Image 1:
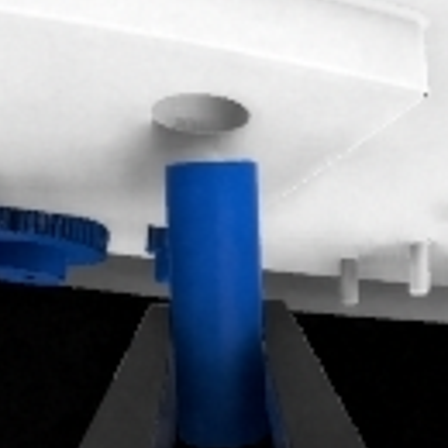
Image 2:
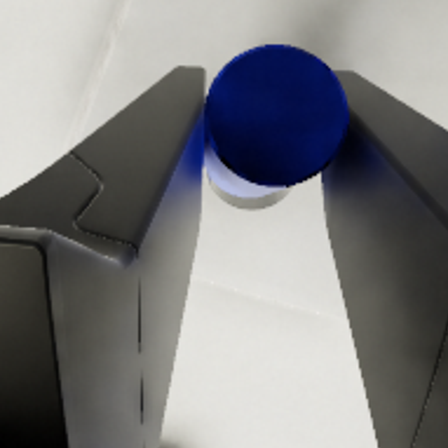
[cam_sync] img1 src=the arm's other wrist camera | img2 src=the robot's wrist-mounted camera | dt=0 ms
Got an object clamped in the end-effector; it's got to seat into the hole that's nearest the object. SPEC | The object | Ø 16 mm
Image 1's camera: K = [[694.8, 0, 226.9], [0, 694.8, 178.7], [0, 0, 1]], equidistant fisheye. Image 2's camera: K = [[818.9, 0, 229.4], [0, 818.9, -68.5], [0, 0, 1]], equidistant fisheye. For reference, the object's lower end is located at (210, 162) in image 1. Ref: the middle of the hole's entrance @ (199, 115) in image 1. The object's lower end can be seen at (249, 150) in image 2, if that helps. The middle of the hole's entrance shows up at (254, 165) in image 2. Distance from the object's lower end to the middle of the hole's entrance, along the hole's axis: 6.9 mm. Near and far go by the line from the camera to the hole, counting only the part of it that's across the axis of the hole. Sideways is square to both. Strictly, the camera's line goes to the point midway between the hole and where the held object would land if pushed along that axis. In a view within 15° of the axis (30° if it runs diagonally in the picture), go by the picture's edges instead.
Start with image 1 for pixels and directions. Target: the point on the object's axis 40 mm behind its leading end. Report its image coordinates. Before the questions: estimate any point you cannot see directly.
(220, 387)
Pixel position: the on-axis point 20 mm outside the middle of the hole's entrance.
(192, 229)
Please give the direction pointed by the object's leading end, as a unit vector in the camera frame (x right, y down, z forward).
[-0.04, -1.00, 0.00]
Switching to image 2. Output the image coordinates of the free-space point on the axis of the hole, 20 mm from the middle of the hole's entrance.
(272, 196)
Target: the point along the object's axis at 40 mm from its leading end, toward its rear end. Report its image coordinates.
(270, 123)
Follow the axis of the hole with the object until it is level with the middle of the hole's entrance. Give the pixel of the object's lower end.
(244, 141)
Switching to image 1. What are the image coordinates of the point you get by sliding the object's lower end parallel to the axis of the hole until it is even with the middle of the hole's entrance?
(212, 125)
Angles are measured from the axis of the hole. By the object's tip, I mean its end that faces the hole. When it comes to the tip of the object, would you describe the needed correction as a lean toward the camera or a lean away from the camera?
Away
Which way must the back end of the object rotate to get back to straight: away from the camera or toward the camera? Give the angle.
Toward the camera, 18°
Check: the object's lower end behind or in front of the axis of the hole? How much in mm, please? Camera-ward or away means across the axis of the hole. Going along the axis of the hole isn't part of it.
Behind, 4.1 mm
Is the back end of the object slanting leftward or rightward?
It slants rightward.
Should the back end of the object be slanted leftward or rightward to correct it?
It should be slanted leftward.
